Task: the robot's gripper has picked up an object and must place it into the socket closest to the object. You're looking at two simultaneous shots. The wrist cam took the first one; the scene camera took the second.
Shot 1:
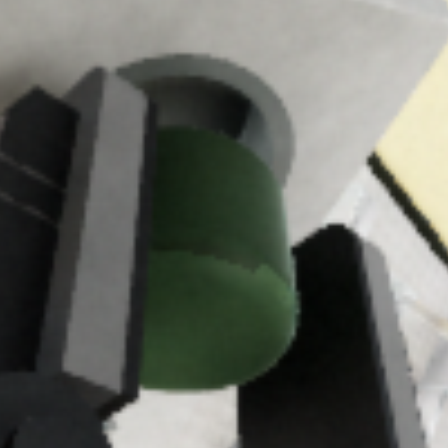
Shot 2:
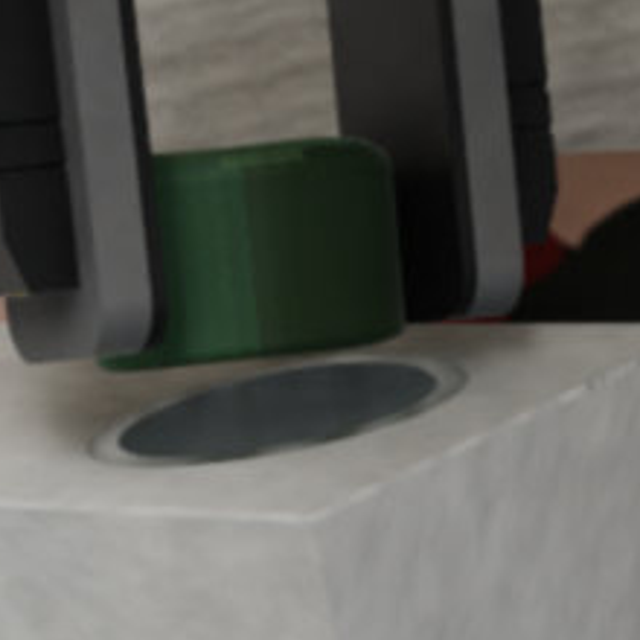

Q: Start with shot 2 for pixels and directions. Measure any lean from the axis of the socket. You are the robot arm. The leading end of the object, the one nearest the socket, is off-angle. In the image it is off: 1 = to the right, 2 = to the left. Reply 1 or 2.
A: 2
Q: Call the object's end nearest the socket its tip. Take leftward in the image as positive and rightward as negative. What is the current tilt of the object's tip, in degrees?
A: 6°
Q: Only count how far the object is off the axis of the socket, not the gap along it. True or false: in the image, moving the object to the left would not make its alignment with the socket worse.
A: False
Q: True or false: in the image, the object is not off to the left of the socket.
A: False
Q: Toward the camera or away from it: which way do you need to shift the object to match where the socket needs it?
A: Toward
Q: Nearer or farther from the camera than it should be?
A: farther
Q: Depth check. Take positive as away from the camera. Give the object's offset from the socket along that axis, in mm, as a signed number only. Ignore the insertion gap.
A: +0.9
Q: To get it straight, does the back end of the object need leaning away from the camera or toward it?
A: Toward the camera
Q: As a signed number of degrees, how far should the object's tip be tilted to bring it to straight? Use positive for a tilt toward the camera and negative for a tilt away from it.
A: -11°
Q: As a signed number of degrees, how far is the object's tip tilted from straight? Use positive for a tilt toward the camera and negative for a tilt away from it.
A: +11°
